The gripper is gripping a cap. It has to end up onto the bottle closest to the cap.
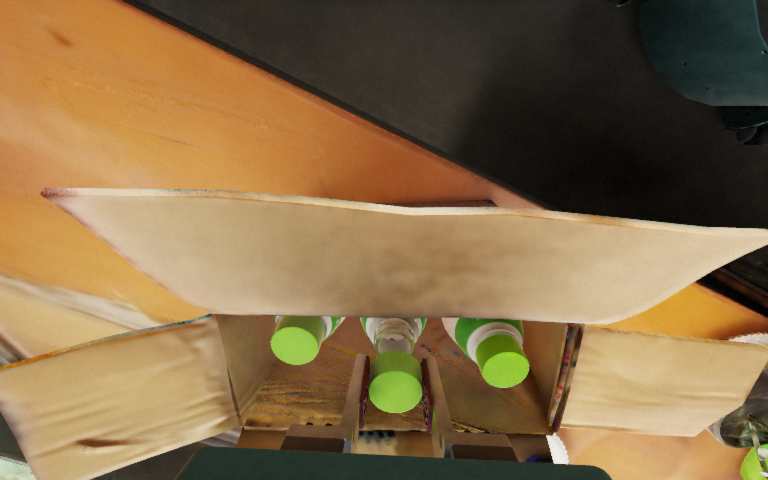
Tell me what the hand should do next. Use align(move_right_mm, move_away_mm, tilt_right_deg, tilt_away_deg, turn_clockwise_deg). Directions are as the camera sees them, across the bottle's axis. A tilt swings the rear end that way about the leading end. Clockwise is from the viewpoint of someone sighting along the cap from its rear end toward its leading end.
align(-0.1, -5.7, 0, 3, 0)

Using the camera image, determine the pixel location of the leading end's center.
(395, 372)

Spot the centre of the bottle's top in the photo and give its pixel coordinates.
(394, 347)

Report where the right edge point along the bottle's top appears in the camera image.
(413, 347)

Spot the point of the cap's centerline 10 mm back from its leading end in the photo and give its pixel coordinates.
(395, 384)

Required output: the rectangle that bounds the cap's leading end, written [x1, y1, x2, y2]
[368, 350, 421, 392]

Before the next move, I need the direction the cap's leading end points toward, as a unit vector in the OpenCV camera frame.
[0.02, -0.33, 0.95]

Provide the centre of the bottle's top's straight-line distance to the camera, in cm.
22.2 cm

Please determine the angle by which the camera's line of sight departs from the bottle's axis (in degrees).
40

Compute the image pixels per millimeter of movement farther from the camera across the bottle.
1.3

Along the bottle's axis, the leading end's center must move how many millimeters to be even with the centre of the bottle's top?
15.2 mm

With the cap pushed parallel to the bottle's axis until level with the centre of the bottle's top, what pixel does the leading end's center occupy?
(394, 354)
